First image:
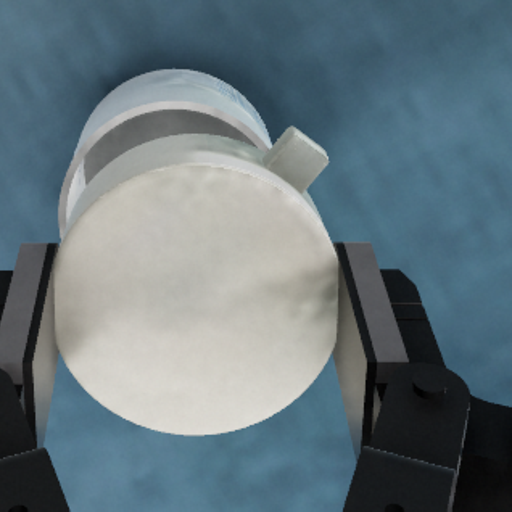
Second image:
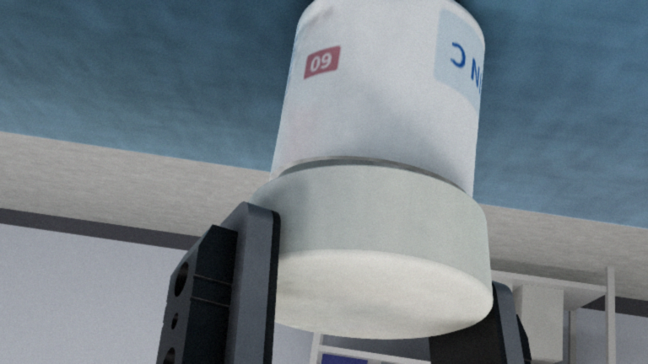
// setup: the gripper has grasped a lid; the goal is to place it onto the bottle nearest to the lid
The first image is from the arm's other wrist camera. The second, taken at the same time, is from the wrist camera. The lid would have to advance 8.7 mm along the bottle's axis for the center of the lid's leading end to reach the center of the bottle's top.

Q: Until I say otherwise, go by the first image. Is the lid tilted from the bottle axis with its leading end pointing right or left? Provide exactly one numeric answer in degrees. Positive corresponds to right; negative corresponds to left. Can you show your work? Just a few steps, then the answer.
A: Leading end at (194, 258)
10 mm back along its center line: (195, 282)
If it were straight, that would be at (195, 275)
The difference has a component of 0.0 px right
At about 5.23 px/mm, that's 0.0 / 5.23 = 0.0 mm
Its rear end leans asin(0.0 / 10) = 0° that way
So: 0

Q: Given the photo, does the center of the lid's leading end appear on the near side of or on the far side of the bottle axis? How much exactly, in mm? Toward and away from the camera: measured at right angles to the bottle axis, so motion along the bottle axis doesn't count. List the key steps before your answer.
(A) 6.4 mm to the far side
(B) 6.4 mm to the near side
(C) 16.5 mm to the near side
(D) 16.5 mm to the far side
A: The first image: leading end at (194, 258), bottle at (174, 215)
The second image: leading end at (364, 223), bottle at (368, 198)
Let g be the gap along the axis, d the offset away from the first image's camera, and s the offset to the right in the first image
s ≈ 3.9 mm
In the first image it looks 8.4 mm out along the axis: 0.27 g + 0.96 d - 0.03 s = 8.4
In the second image it looks 5.6 mm out along the axis: 0.94 g - 0.3 d - 0.17 s = 5.6
Solving: g = 8.7 mm, d = 6.4 mm
So: A

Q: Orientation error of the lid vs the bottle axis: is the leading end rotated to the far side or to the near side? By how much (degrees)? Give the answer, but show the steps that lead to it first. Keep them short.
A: If it were straight, the lid would be seen about 18° from end-on
It's seen about 26° from end-on
Its rear end leans 26 - 18 = 8° to the far side, so its leading end points to the near side
So: 8 degrees to the near side

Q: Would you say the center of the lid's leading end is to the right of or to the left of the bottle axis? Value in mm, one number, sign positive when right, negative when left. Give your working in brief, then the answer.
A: Leading end at (194, 258), bottle at (174, 215)
Gap along the axis ≈ 8.7 mm
Pushed straight on, it lands at (193, 245)
Its miss has a component of 18.6 px right
Scale that way ≈ 4.79 px/mm
Offset = 18.6 / 4.79 = 3.9 mm
So: 3.9
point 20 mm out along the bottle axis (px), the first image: (174, 245)
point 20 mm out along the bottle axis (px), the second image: (357, 279)
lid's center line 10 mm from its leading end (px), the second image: (362, 264)
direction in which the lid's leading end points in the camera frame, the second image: [0.08, -0.88, 0.47]
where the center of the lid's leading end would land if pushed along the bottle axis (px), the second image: (369, 187)
